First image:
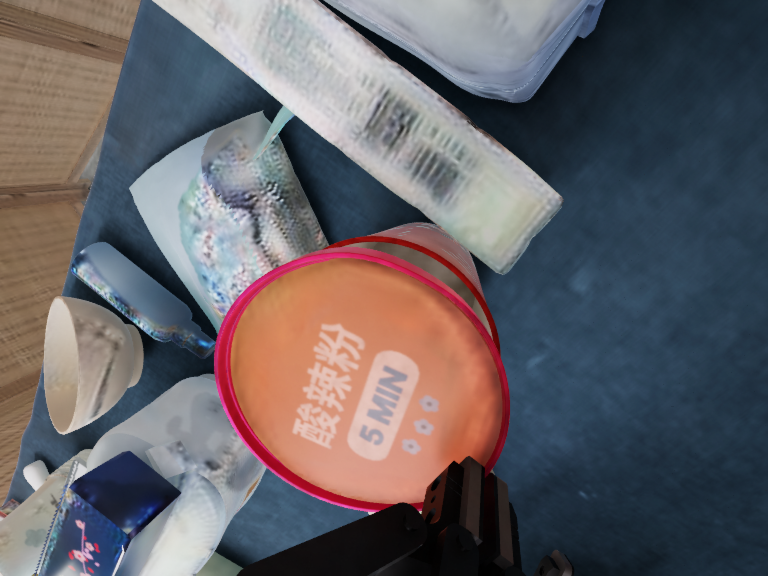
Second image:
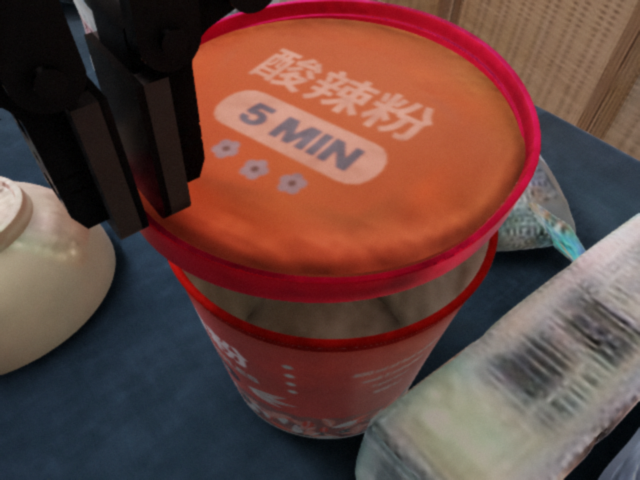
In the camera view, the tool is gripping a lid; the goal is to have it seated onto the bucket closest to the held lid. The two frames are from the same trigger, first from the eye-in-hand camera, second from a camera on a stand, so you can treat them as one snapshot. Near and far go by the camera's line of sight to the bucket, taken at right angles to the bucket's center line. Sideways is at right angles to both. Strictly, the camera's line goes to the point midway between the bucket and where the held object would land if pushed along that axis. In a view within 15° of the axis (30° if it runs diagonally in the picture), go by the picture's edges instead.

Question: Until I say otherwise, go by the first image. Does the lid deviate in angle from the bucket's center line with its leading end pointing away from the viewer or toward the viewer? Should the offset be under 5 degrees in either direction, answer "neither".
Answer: neither
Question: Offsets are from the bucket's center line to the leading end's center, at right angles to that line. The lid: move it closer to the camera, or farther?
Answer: Closer
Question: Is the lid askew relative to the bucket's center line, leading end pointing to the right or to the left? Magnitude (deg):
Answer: 0 degrees
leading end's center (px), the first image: (362, 383)
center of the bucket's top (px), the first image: (381, 352)
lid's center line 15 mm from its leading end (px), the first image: (351, 402)
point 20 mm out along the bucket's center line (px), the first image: (369, 373)
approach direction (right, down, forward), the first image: [0.25, -0.32, 0.91]
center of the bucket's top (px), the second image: (329, 200)
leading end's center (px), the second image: (322, 140)
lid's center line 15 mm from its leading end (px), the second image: (324, 99)
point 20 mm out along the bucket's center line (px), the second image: (331, 154)
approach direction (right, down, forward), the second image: [-0.01, 0.65, 0.76]
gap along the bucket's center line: 22.2 mm
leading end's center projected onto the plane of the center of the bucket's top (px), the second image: (321, 192)
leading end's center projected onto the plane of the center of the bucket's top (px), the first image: (375, 358)
